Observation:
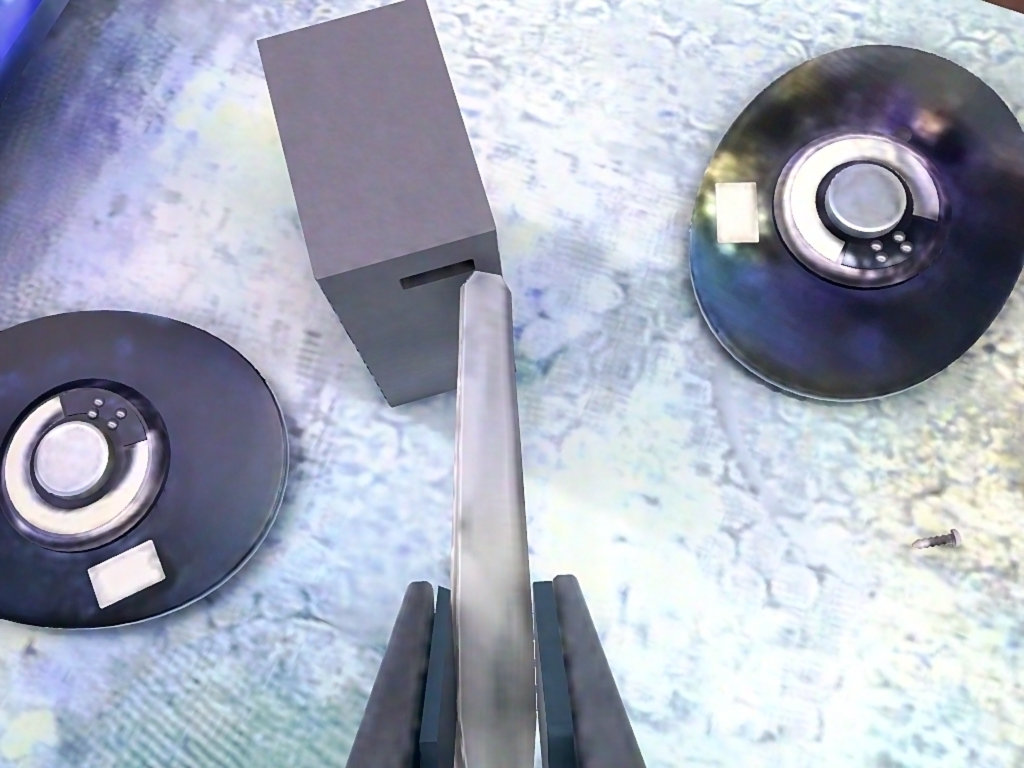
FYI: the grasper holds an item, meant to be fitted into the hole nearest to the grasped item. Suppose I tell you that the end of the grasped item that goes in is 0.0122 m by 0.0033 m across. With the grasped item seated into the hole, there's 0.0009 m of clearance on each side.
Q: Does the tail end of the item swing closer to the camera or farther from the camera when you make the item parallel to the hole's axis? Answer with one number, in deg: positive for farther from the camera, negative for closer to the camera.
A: 1
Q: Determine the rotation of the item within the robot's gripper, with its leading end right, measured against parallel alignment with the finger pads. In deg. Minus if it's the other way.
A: 1
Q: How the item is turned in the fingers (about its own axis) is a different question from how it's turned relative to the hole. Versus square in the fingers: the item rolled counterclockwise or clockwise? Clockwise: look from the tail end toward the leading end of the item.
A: Clockwise
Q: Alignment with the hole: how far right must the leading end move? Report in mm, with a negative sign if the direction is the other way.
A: -8.3
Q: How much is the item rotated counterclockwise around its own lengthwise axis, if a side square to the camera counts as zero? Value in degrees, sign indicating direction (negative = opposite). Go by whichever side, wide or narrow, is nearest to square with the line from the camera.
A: -25
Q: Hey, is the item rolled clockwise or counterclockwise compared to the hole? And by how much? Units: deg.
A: Clockwise, 29°
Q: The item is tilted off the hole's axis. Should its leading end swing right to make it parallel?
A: No
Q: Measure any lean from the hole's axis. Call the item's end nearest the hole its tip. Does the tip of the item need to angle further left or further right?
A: Further left
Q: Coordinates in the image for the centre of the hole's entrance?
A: [437, 274]
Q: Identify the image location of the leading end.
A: [485, 275]
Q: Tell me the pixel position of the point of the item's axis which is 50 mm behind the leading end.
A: [490, 551]
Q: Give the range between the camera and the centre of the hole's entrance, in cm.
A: 18.7 cm
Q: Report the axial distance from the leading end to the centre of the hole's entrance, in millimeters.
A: 2.6 mm
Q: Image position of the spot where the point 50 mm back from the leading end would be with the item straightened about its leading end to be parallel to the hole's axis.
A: [565, 540]
